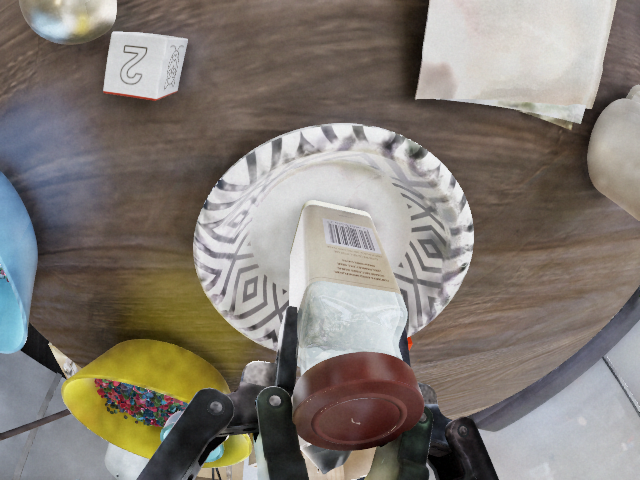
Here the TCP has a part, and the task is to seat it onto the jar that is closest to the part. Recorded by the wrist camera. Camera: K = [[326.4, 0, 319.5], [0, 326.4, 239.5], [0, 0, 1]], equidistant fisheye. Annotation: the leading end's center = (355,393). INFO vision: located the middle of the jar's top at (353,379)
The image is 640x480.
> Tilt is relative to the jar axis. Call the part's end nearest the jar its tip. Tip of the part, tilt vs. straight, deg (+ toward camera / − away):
-7°

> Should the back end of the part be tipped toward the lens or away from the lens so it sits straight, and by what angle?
Away from the lens, 7°
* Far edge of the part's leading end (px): (360,424)
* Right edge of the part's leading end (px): (415,382)
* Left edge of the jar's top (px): (301,387)
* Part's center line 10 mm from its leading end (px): (358,416)
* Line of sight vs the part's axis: 53°
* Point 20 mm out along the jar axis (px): (361,428)
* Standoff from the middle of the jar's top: 6 mm
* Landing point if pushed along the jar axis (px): (353,379)
